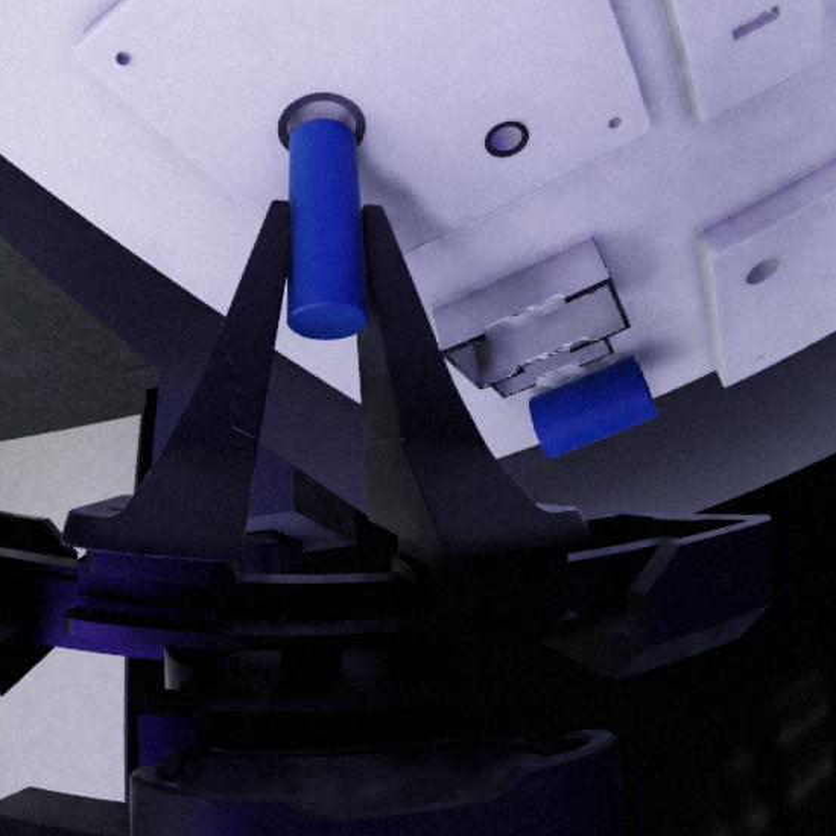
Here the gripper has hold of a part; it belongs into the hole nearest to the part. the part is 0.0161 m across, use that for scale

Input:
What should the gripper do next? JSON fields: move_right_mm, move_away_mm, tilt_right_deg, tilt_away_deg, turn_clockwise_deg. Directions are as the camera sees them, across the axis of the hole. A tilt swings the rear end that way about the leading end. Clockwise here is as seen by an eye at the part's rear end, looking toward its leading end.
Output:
{"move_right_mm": 0.0, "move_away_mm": -0.1, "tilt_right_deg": 3, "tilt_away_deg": -7, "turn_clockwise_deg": 0}
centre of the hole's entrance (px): (321, 129)
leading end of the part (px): (322, 140)
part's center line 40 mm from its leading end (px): (326, 283)
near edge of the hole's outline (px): (319, 100)
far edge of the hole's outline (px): (324, 155)
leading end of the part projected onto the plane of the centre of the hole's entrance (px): (321, 129)
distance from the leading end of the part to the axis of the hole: 0 mm
